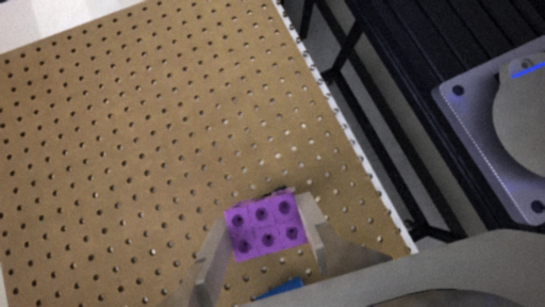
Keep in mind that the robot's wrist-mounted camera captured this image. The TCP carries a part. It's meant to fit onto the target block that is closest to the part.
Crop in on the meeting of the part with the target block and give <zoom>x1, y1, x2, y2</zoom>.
<zoom>210, 140, 320, 250</zoom>
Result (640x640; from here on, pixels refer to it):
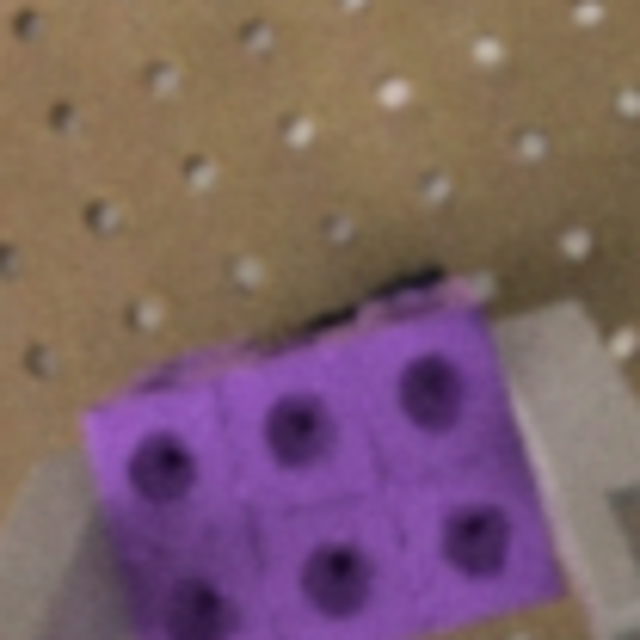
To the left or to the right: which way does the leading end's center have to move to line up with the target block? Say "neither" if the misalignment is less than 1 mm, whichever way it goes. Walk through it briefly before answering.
Leading end at (336, 433), target block at (354, 421)
Gap along the axis ≈ 12.9 mm
Pushed straight on, it lands at (339, 419)
Its miss has a component of 14.5 px to the left
Scale that way ≈ 5.23 px/mm
Offset = 14.5 / 5.23 = 2.8 mm
Final answer: Right
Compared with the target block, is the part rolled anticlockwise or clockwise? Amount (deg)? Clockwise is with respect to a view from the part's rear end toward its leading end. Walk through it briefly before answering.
Across its leading end, its midline runs from (177, 477) to (496, 388)
Matched to the target block, that would run from (186, 504) to (486, 361)
So it's rolled about 10° clockwise
Final answer: Clockwise, 10°
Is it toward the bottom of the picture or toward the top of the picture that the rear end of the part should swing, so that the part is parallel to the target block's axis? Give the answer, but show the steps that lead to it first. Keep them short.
Leading end at (336, 433)
30 mm back along its center line: (324, 483)
If it were straight, that would be at (327, 474)
The difference has a component of 9.3 px toward the bottom of the picture
At about 7.05 px/mm, that's 9.3 / 7.05 = 1.3 mm
Its rear end leans asin(1.3 / 30) = 2° that way, so its leading end points toward the top of the picture
Final answer: Up
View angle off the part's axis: 14°
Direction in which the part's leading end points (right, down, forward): [0.04, 0.10, 0.99]
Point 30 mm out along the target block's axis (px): (349, 456)
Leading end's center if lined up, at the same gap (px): (352, 434)
